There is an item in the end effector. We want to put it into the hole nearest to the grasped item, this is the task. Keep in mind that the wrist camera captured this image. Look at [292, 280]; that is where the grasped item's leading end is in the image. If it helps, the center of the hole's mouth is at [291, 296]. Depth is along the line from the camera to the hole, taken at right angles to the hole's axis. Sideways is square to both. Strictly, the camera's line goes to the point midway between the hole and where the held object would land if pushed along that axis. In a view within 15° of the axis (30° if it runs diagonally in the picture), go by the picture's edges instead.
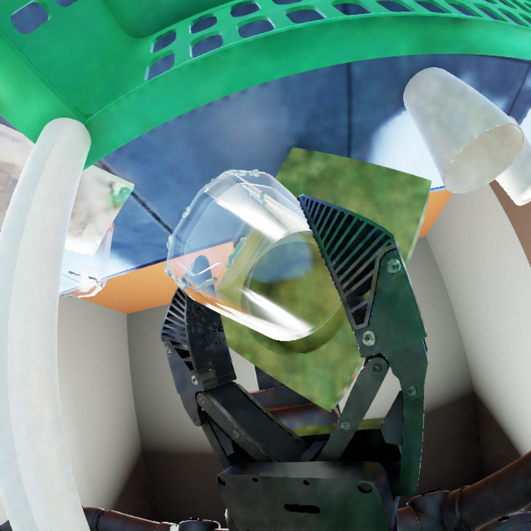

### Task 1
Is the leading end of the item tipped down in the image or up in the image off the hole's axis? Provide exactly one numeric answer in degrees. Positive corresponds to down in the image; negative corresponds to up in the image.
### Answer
+1
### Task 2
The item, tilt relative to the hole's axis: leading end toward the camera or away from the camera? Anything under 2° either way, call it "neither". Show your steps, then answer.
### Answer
Leading end at [292, 280]
50 mm back along its center line: [236, 242]
If it were straight, that would be at [254, 254]
The difference has a component of 23.2 px away from the camera
At about 1.75 px/mm, that's 23.2 / 1.75 = 13.3 mm
Its rear end leans asin(13.3 / 50) = 15° that way, so its leading end points toward the camera
Final answer: toward
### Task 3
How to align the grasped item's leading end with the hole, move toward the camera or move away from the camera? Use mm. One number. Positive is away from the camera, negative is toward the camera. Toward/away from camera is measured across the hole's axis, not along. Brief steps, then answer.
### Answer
Leading end at [292, 280], hole at [291, 296]
Gap along the axis ≈ 12.2 mm
Pushed straight in, it lands at [298, 284]
Its miss has a component of 0.3 px toward the camera
Scale that way ≈ 1.42 px/mm
Offset = 0.3 / 1.42 = 0.2 mm
Final answer: +0.2
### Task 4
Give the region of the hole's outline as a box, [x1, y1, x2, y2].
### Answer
[240, 241, 349, 355]
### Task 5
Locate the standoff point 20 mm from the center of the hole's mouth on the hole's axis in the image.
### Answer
[279, 290]
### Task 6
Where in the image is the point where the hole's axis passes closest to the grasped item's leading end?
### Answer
[284, 293]
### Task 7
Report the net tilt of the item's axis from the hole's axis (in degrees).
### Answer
15
